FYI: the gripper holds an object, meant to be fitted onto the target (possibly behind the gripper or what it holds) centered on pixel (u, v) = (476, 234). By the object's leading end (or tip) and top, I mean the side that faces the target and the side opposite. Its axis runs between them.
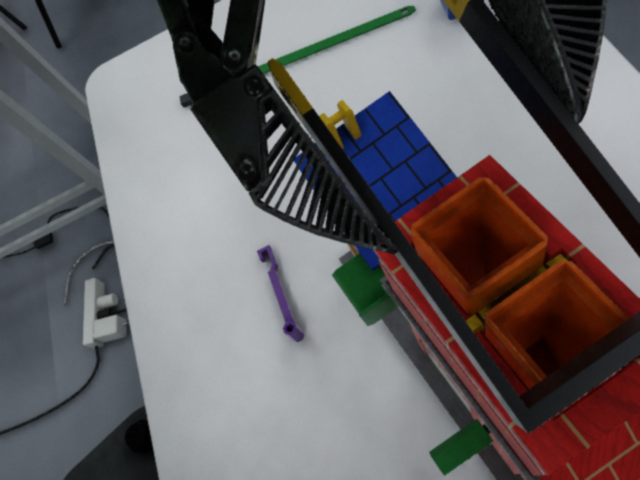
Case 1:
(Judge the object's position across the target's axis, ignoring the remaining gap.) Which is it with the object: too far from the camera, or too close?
Too far from the camera, 5 mm.

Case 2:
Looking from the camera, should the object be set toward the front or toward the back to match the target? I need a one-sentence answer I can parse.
It should be set toward the front.

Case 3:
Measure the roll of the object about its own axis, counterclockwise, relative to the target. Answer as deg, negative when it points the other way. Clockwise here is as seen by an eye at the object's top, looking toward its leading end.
0

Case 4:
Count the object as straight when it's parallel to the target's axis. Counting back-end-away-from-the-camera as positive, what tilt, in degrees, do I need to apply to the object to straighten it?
18 degrees

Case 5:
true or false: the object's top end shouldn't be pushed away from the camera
false

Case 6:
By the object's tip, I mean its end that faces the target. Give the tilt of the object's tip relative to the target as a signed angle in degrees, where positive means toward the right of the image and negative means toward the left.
-15°

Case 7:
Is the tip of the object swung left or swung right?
It's swung left.

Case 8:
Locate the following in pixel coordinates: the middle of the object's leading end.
(471, 185)

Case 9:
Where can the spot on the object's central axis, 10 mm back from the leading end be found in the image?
(478, 179)

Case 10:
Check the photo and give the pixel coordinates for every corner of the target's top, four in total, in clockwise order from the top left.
(405, 227), (484, 171), (554, 241), (467, 302)

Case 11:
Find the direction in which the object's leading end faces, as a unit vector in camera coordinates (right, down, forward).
[0.04, 0.09, 0.99]

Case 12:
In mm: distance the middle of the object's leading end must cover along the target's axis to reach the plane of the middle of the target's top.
33 mm

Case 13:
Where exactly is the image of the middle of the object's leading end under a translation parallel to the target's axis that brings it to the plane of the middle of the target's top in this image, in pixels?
(473, 222)
